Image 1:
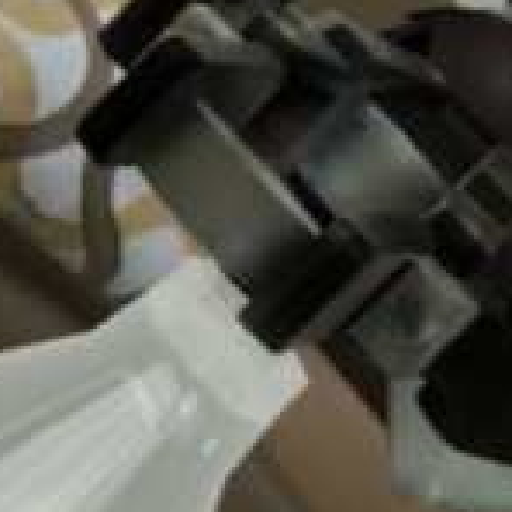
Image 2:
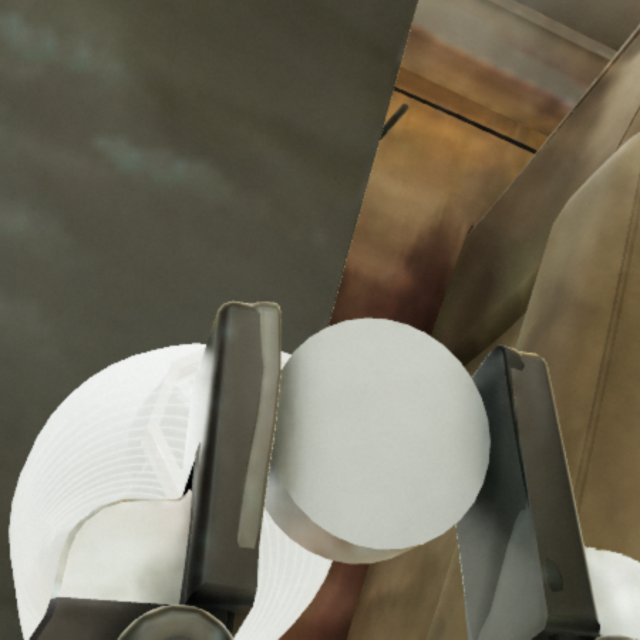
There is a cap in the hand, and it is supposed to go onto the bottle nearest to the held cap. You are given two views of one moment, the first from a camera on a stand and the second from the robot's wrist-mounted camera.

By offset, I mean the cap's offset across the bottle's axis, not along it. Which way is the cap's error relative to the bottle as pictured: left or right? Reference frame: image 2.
Right

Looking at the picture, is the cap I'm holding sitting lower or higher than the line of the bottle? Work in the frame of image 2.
lower

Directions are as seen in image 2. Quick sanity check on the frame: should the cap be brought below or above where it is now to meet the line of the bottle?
Above

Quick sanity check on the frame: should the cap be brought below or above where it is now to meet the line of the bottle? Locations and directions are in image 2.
Above
